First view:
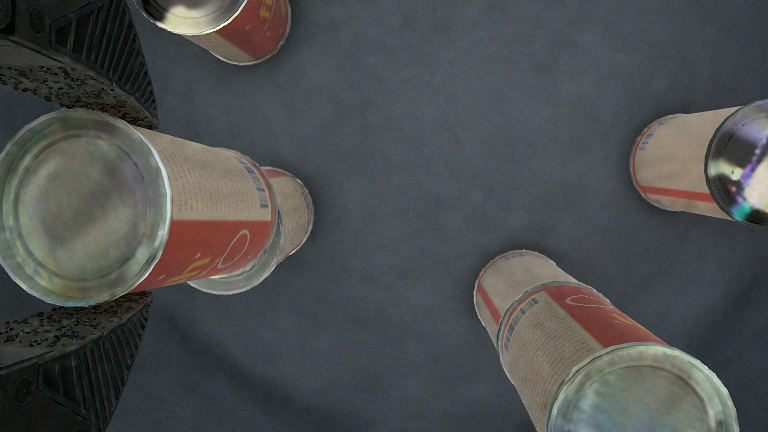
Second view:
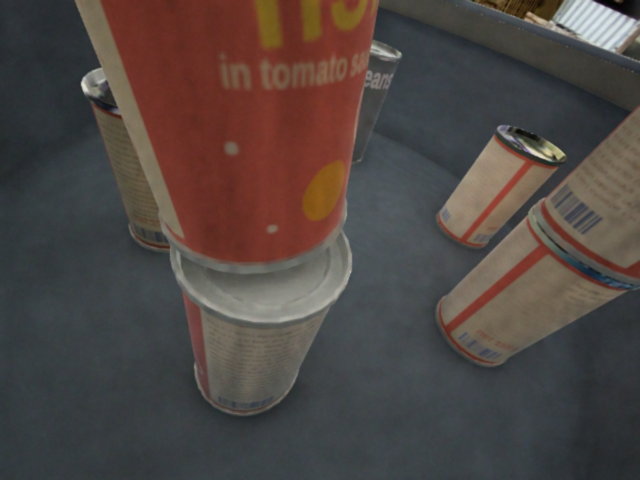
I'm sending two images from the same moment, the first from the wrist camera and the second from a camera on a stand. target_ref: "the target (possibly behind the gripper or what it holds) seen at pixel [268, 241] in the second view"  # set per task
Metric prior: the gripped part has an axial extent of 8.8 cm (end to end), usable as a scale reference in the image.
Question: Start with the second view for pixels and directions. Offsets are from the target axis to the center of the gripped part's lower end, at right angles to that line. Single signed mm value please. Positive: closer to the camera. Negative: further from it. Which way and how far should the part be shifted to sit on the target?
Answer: 8
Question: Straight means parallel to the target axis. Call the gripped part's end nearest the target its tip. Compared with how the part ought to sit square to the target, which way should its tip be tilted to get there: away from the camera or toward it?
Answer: Away from the camera
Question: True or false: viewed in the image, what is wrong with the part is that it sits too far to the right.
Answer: False
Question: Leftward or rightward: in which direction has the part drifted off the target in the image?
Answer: Leftward
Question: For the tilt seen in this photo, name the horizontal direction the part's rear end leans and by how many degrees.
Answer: Left, 9°
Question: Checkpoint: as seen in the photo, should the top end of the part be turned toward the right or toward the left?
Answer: right
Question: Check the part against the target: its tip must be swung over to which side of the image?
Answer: Left
